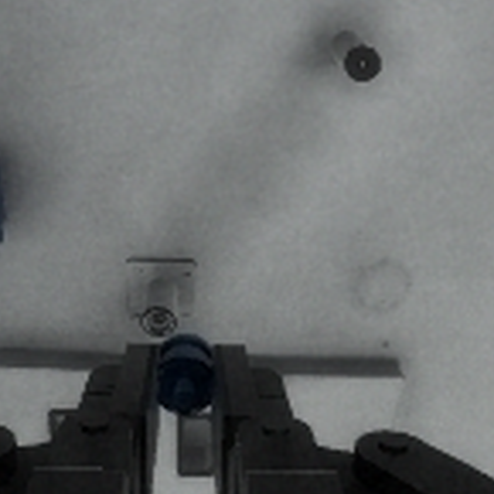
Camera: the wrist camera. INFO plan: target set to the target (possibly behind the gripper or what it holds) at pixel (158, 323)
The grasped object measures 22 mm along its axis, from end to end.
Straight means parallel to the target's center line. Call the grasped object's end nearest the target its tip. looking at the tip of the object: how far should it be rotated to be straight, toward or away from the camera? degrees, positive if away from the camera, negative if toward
-15°

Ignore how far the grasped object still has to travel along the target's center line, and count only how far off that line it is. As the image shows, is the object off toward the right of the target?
Yes

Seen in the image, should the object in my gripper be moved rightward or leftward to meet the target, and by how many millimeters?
Leftward, 6.8 mm

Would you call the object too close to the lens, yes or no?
No

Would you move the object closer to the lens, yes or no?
Yes
